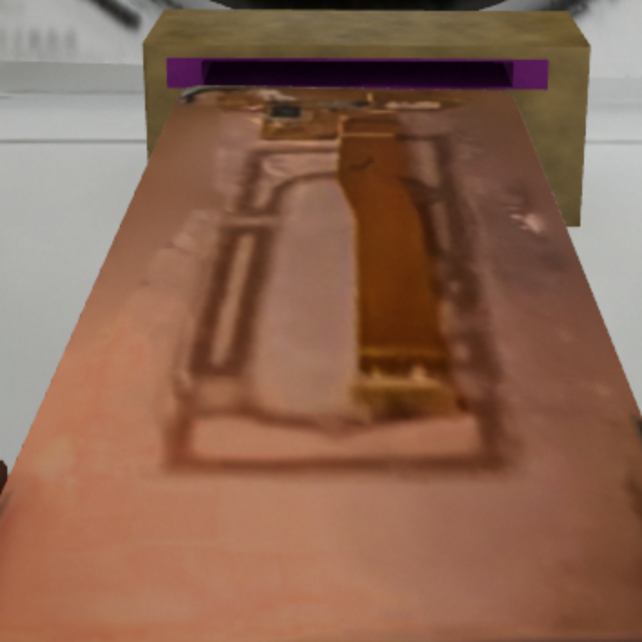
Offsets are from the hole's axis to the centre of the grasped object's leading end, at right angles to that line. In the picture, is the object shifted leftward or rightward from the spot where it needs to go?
It's shifted leftward.

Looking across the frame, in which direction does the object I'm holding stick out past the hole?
To the left.

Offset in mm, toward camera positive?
4 mm

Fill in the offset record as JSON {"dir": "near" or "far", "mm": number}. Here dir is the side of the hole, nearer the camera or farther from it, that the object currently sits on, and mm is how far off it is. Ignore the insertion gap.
{"dir": "near", "mm": 4}
